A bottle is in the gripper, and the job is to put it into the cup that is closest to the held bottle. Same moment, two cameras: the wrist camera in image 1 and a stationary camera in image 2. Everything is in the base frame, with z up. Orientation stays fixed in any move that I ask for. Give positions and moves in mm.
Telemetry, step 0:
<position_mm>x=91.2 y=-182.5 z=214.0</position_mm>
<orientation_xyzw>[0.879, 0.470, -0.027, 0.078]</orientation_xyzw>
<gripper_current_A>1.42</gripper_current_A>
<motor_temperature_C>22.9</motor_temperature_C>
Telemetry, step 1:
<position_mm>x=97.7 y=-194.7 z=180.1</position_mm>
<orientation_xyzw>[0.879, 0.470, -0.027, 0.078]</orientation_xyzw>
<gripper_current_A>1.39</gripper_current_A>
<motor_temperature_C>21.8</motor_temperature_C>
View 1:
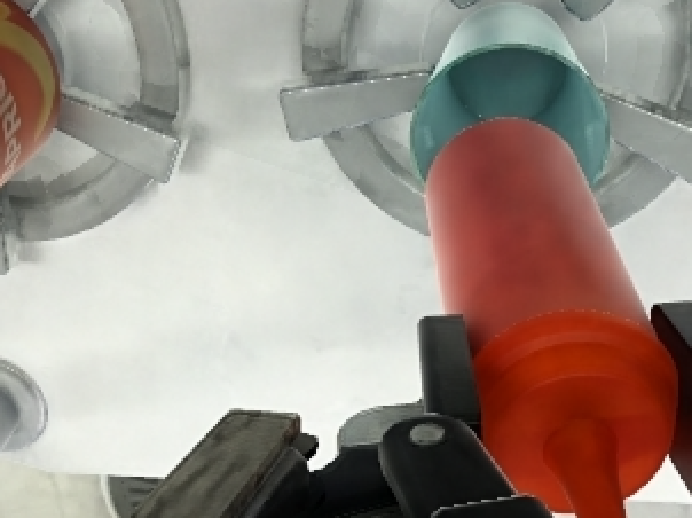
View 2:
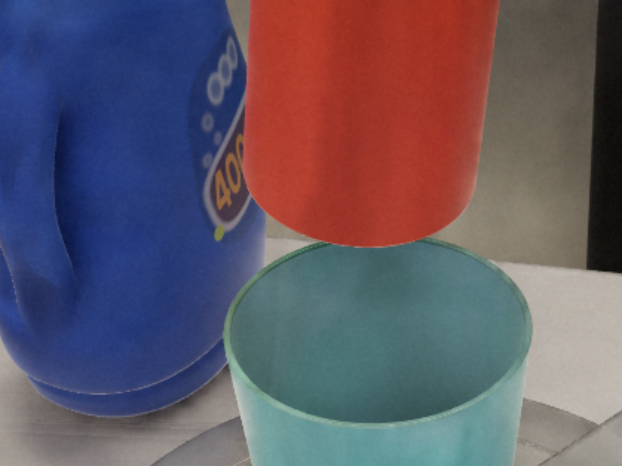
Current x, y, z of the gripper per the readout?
x=97.7 y=-194.7 z=180.1
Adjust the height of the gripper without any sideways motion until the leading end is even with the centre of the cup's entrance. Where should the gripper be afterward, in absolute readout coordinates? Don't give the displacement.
x=97.7 y=-194.7 z=151.1
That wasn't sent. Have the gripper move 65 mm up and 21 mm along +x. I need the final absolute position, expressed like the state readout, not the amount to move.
x=118.7 y=-194.7 z=245.1
